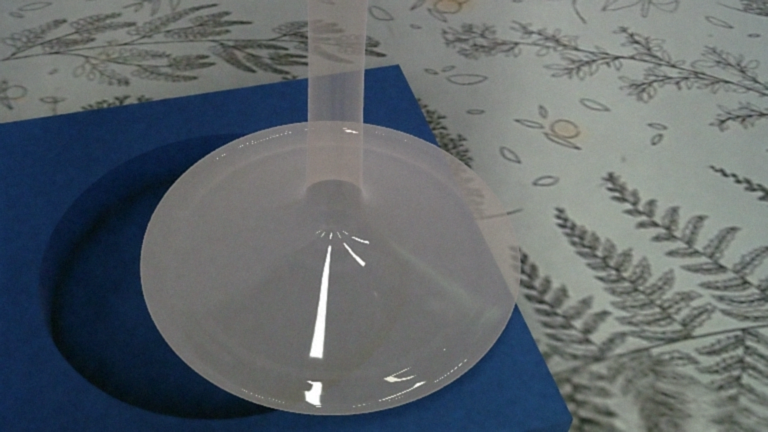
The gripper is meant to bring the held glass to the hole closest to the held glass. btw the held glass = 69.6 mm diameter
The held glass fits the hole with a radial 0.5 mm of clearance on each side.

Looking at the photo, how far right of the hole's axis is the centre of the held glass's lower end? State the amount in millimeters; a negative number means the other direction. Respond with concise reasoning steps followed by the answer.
Leading end at (333, 253), hole at (229, 256)
Gap along the axis ≈ 6.1 mm
Pushed straight in, it lands at (332, 273)
Its miss has a component of 102.4 px right
Scale that way ≈ 5.23 px/mm
Offset = 102.4 / 5.23 = 19.6 mm
Final answer: 19.6

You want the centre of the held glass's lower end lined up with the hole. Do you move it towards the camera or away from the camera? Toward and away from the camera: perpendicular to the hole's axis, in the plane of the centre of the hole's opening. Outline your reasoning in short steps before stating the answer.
Leading end at (333, 253), hole at (229, 256)
Gap along the axis ≈ 6.1 mm
Pushed straight in, it lands at (332, 273)
Its miss has a component of 23.2 px towards the camera
Scale that way ≈ 4.02 px/mm
Offset = 23.2 / 4.02 = 5.8 mm
Final answer: away

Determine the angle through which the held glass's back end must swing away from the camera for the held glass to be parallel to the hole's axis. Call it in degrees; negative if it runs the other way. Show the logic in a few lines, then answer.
Leading end at (333, 253)
50 mm back along its center line: (336, 31)
If it were straight, that would be at (335, 32)
The difference has a component of 1.3 px away from the camera
At about 4.15 px/mm, that's 1.3 / 4.15 = 0.3 mm
Its back end leans asin(0.3 / 50) = 0° that way
Final answer: 0
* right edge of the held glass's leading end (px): (514, 243)
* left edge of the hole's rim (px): (40, 267)
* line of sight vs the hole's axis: 40°
